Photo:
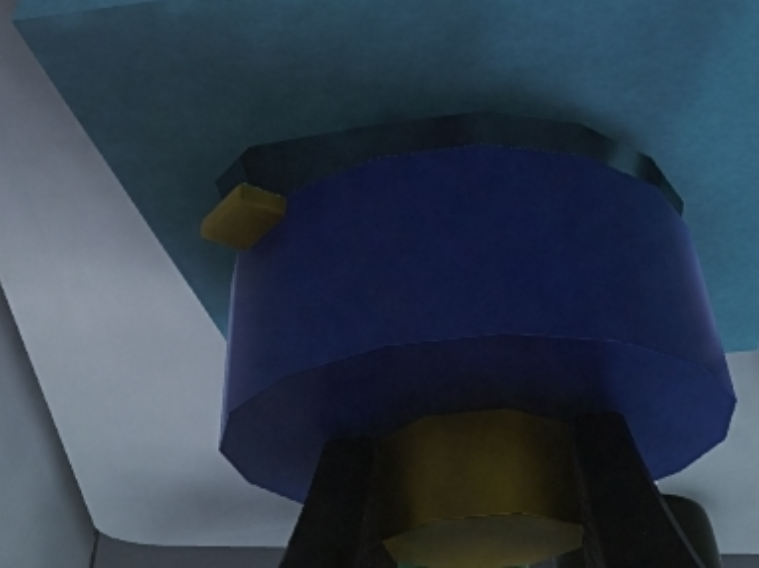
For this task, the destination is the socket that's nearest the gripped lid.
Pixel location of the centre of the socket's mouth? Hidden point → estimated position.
[461, 249]
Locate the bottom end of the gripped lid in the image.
[460, 277]
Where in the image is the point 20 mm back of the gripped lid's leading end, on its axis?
[471, 400]
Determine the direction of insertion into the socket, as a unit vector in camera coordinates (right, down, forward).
[-0.02, -0.76, 0.65]
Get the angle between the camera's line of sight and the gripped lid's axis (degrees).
62
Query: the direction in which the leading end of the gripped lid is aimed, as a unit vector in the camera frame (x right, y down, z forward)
[-0.03, -0.77, 0.63]
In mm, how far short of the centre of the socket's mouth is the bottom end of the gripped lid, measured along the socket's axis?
8.0 mm
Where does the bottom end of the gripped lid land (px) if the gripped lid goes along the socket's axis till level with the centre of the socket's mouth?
[456, 233]
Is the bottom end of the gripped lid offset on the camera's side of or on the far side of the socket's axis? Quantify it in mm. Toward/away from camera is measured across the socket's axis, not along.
5.1 mm to the camera's side
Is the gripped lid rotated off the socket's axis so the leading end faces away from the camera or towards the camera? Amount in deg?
1 degree towards
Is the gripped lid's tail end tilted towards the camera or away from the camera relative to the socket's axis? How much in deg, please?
1 degree away
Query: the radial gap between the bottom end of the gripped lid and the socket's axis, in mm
5.1
